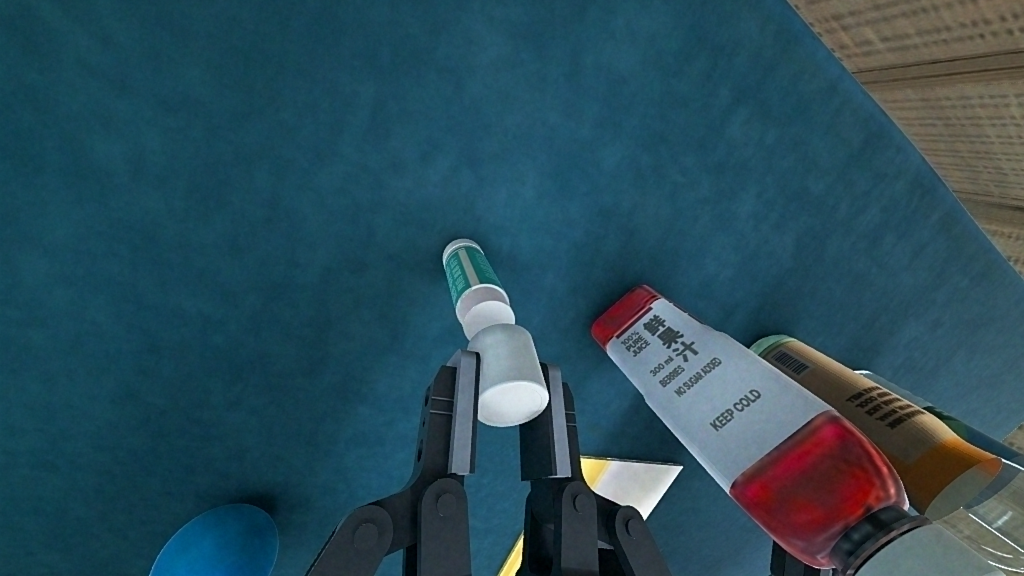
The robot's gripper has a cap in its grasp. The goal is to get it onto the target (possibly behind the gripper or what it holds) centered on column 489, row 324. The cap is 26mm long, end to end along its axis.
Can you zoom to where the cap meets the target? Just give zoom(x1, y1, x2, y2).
zoom(360, 260, 550, 450)
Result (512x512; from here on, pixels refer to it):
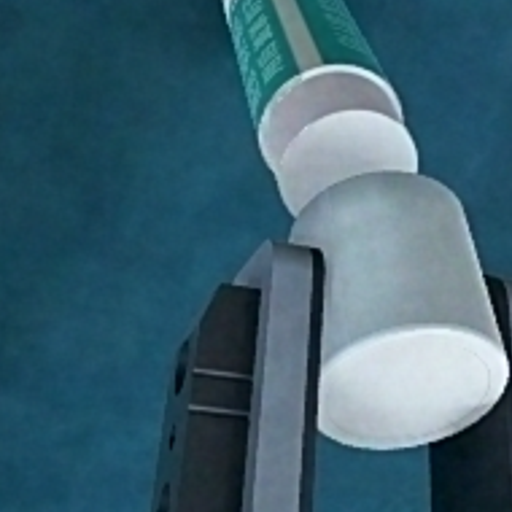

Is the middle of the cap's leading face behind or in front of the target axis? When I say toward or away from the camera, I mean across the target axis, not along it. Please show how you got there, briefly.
Leading end at (378, 234), target at (349, 173)
Gap along the axis ≈ 14.3 mm
Pushed straight on, it lands at (357, 183)
Its miss has a component of 11.4 px away from the viewer
Scale that way ≈ 5.45 px/mm
Offset = 11.4 / 5.45 = 2.1 mm
So: Behind

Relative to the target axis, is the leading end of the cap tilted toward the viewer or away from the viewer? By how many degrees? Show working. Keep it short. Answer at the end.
Leading end at (378, 234)
20 mm back along its center line: (401, 353)
If it were straight, that would be at (415, 324)
The difference has a component of 24.5 px away from the viewer
At about 6.09 px/mm, that's 24.5 / 6.09 = 4.0 mm
Its back end leans asin(4.0 / 20) = 12° that way, so its leading end points toward the viewer
So: Toward, 12 deg

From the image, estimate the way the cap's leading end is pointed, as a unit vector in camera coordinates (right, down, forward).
[-0.17, -0.62, 0.77]

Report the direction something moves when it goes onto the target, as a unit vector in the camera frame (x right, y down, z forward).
[-0.26, -0.41, 0.88]
